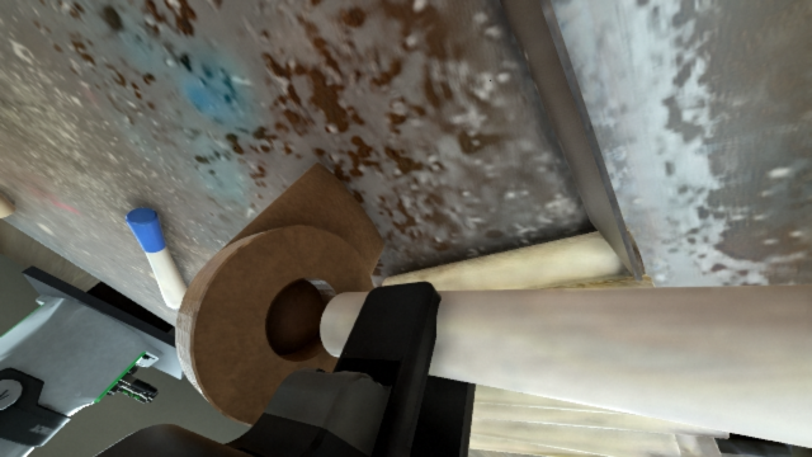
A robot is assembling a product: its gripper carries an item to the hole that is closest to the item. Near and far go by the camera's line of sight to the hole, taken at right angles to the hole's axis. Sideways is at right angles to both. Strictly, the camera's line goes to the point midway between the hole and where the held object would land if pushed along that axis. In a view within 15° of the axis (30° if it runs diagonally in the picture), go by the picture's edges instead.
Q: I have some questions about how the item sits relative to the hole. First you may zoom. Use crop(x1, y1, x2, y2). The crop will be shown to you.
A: crop(130, 77, 510, 457)
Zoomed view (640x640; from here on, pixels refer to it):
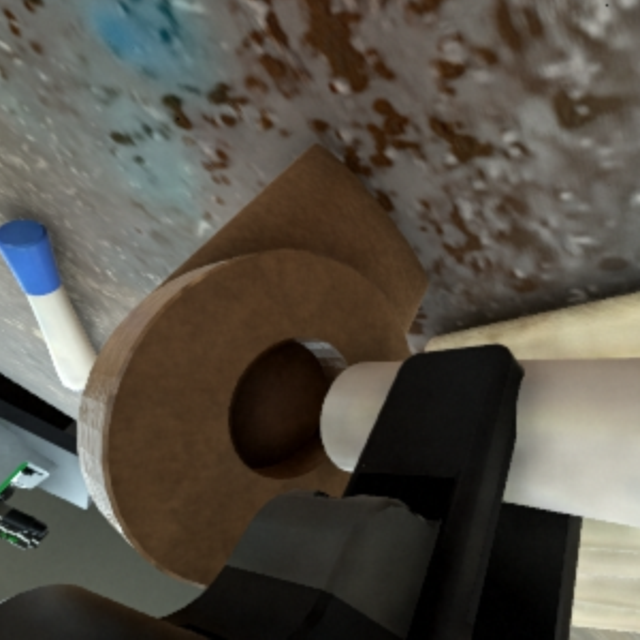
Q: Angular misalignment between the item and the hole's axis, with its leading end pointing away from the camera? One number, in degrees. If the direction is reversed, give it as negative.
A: -4
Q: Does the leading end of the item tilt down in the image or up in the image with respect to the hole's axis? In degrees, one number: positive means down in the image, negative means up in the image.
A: 3
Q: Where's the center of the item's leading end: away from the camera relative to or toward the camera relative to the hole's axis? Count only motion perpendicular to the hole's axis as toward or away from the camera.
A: Away
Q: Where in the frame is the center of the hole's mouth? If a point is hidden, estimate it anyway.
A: (298, 405)
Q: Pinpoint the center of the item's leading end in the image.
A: (362, 415)
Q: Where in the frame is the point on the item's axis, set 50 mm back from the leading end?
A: (584, 433)
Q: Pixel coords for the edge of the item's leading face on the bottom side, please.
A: (351, 472)
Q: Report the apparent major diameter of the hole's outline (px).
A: 148 px
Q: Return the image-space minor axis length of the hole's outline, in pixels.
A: 120 px
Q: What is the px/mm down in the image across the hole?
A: 5.4
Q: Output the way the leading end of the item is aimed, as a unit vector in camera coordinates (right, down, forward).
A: [-0.80, 0.14, 0.58]
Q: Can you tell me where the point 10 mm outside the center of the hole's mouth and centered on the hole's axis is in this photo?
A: (326, 410)
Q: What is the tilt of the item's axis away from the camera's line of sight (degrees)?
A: 42 degrees
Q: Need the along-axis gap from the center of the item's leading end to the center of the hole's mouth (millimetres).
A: 4 mm
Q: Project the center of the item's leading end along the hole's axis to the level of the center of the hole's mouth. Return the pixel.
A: (351, 413)
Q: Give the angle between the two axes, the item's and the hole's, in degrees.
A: 5 degrees
